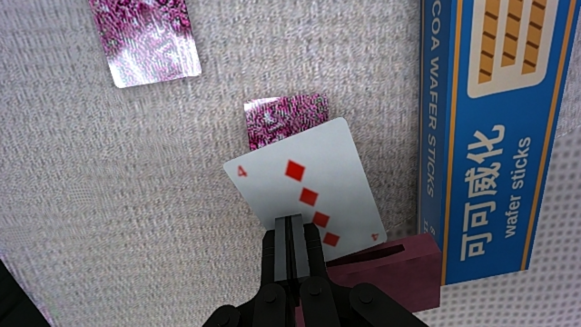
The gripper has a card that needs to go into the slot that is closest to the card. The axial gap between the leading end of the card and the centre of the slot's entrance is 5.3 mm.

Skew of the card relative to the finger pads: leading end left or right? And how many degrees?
right, 12°
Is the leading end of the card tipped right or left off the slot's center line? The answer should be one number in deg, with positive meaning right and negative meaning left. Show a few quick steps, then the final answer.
Leading end at (341, 256)
50 mm back along its center line: (310, 198)
If it were straight, that would be at (323, 195)
The difference has a component of 13.5 px left
At about 2.05 px/mm, that's 13.5 / 2.05 = 6.6 mm
Its back end leans asin(6.6 / 50) = 8° that way, so its leading end points right
Answer: 8
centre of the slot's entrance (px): (352, 260)
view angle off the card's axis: 37°
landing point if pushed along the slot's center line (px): (342, 261)
